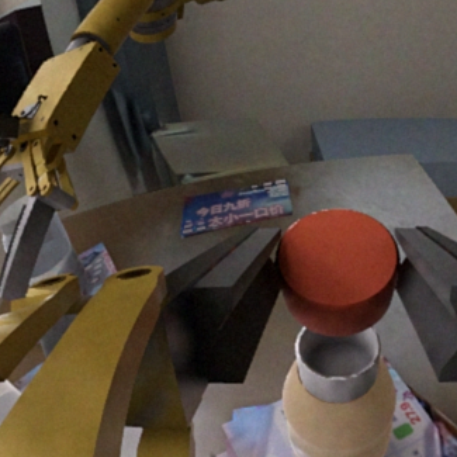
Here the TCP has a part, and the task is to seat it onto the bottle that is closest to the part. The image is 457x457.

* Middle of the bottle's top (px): (338, 344)
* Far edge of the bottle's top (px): (338, 312)
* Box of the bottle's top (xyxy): [296, 313, 380, 381]
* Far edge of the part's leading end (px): (337, 240)
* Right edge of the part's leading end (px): (393, 284)
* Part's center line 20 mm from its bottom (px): (337, 252)
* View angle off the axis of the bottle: 36.7°
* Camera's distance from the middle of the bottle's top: 15.9 cm
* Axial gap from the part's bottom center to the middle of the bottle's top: 32.4 mm
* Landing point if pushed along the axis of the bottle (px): (338, 340)
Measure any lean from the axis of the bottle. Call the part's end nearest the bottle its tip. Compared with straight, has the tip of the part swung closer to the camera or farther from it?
farther
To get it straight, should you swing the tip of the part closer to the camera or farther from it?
closer
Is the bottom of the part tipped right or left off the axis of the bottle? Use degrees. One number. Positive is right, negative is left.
0.3
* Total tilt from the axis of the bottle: 15.3°
